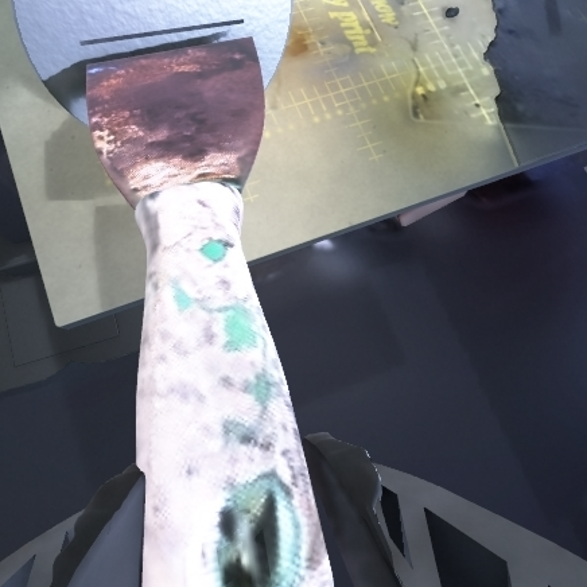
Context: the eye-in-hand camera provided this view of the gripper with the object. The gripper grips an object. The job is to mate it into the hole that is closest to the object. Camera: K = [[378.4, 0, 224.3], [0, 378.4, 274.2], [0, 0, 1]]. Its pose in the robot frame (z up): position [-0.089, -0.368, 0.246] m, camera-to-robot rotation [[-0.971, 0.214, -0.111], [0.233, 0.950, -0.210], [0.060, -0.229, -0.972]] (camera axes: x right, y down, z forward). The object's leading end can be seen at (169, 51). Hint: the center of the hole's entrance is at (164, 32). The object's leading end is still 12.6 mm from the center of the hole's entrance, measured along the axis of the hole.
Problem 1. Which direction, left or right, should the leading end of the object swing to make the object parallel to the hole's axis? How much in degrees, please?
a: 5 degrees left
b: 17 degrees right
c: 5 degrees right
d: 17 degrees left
a
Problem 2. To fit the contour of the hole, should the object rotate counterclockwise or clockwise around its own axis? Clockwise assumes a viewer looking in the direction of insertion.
Clockwise
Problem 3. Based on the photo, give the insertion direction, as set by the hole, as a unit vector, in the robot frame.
[0.00, -0.92, -0.39]
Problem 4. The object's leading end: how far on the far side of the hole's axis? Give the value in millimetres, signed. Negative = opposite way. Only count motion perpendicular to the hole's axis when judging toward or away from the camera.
3
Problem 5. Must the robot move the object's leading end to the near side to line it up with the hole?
Yes
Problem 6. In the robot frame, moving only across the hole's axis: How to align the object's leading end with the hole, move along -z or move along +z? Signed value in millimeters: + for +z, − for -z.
3
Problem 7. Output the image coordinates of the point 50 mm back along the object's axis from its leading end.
(177, 108)
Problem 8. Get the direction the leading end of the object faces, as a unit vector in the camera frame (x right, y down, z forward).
[-0.15, -0.80, 0.58]
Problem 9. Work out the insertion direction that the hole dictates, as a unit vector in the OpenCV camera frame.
[-0.24, -0.79, 0.57]
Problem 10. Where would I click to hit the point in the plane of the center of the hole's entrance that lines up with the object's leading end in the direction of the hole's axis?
(165, 39)
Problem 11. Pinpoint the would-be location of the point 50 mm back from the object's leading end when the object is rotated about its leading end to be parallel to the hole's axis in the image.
(189, 106)
